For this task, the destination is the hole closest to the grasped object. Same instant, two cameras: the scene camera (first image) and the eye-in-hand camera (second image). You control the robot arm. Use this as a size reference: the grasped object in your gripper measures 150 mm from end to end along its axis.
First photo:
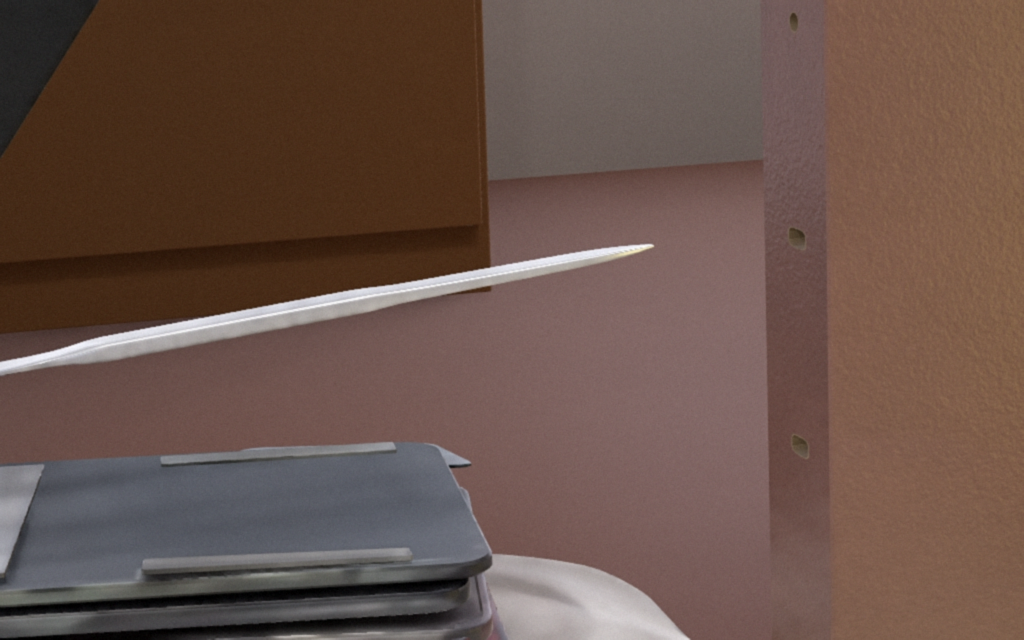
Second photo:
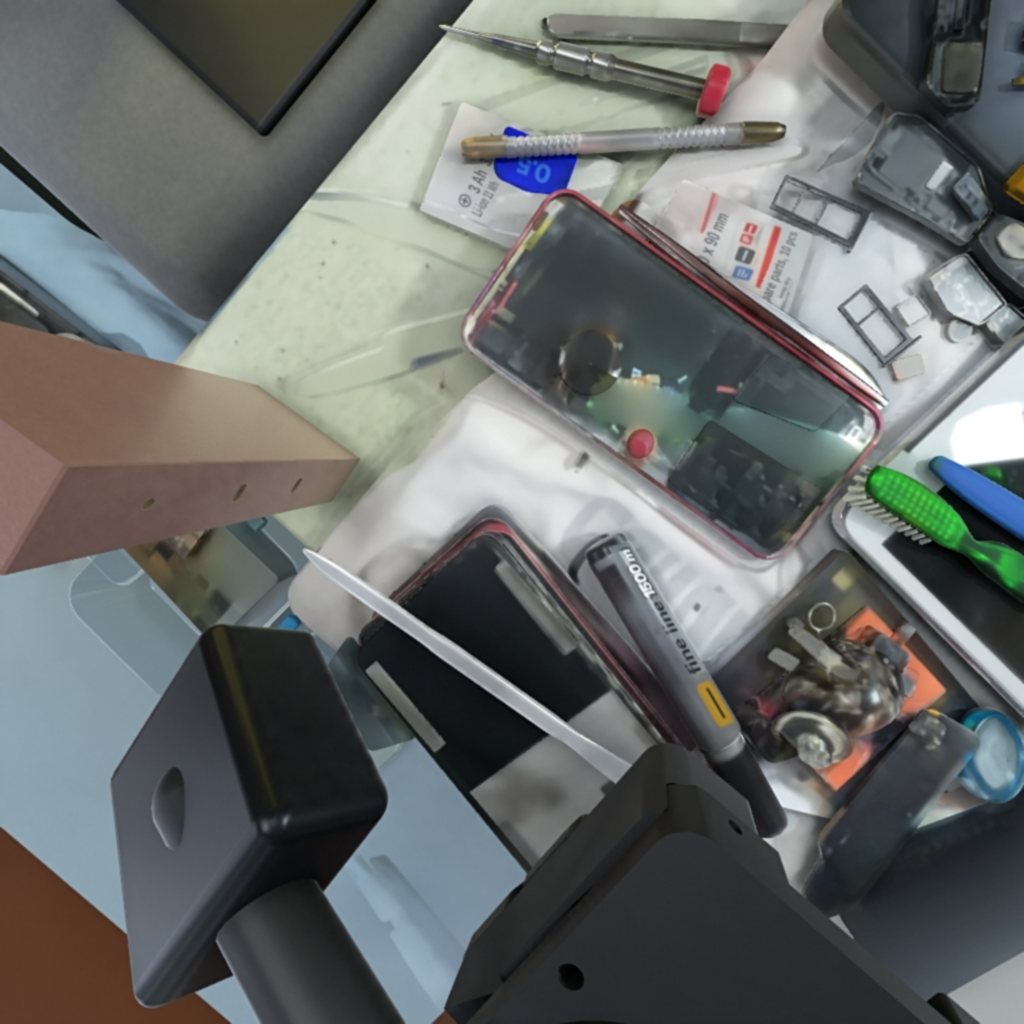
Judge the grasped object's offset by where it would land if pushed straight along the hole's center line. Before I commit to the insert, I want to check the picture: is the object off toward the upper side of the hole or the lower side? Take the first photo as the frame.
It's off toward the upper side in the picture.
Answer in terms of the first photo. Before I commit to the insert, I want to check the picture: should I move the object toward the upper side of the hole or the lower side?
Move it toward the lower side in the picture.
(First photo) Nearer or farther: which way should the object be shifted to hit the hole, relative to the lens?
Nearer
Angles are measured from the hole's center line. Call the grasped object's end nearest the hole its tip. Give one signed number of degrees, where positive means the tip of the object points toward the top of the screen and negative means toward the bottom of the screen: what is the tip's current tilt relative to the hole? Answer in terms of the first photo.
4
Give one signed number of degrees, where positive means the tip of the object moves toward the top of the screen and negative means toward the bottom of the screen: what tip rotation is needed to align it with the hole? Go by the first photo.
-4
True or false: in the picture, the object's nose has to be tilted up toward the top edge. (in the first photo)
False
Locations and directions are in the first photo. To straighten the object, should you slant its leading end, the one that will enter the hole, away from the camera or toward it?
away
